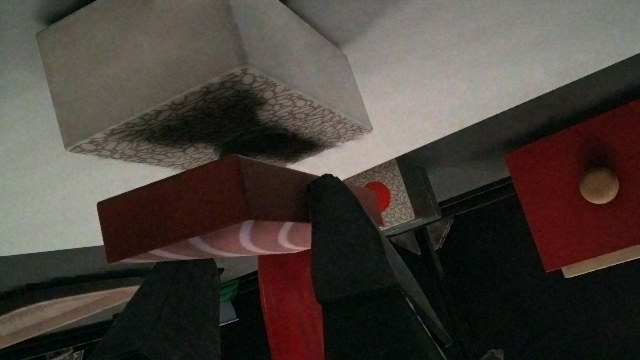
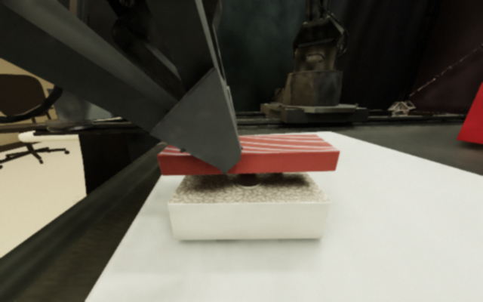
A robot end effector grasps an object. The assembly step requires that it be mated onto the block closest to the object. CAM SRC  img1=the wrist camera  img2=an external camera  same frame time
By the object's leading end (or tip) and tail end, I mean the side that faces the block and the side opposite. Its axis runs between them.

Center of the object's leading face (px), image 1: [268, 194]
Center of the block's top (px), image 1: [253, 147]
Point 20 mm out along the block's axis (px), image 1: [283, 241]
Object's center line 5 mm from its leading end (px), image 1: [274, 218]
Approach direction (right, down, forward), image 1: [-0.32, -0.93, 0.17]
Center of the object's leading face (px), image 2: [248, 161]
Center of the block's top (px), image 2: [248, 179]
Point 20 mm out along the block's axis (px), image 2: [248, 142]
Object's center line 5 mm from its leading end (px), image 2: [248, 151]
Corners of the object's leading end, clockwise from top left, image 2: [180, 153], [312, 149], [338, 171], [160, 176]
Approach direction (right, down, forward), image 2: [0.00, 0.94, 0.33]
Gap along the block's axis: 10.3 mm
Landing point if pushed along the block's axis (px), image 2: [247, 179]
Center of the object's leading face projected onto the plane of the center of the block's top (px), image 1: [253, 147]

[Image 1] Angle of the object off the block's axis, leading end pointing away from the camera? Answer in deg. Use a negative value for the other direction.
-0.4

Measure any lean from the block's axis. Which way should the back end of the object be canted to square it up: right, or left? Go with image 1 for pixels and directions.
It should be canted right.

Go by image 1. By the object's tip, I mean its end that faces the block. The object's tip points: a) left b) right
b

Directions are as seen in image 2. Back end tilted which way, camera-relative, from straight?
Toward the camera.

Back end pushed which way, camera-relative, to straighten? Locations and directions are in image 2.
Away from the camera.
